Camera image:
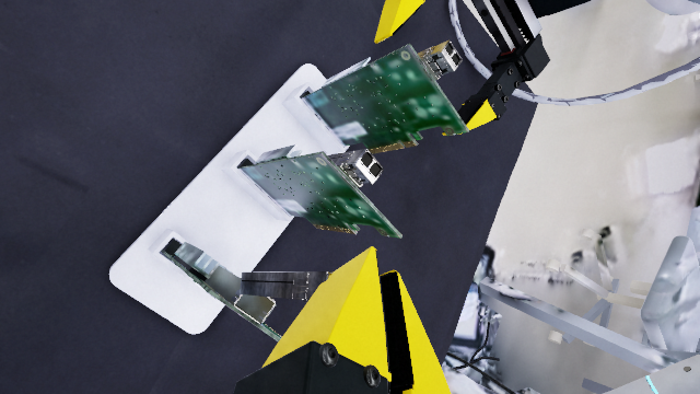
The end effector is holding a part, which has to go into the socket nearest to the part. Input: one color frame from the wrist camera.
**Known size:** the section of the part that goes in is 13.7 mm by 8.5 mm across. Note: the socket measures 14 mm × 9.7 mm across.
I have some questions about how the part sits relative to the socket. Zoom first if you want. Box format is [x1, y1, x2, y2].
[200, 220, 350, 370]
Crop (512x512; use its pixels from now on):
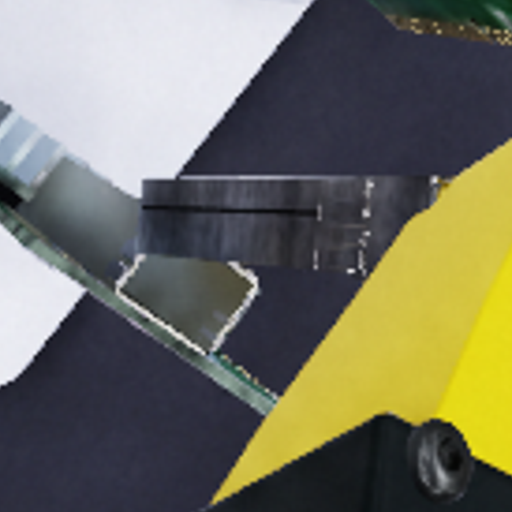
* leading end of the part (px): (189, 218)
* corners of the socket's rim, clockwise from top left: (171, 220), (256, 284), (206, 354), (117, 291)
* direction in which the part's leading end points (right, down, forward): [-0.64, 0.15, 0.75]
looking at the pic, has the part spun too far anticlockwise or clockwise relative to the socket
anticlockwise
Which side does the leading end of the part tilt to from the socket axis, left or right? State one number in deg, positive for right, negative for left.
-7
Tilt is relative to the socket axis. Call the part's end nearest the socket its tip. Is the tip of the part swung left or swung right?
It's swung left.
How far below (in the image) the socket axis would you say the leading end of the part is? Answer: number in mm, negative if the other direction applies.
-9
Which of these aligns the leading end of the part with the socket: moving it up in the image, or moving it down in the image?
down
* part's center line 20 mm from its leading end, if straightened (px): (255, 255)
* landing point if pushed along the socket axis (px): (185, 216)
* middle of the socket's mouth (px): (189, 288)
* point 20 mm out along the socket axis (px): (254, 332)
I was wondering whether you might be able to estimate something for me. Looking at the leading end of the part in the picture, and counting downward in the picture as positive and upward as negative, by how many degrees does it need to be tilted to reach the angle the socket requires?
-9°
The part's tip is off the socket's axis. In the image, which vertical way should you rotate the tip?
Up
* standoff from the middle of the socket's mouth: 1 mm
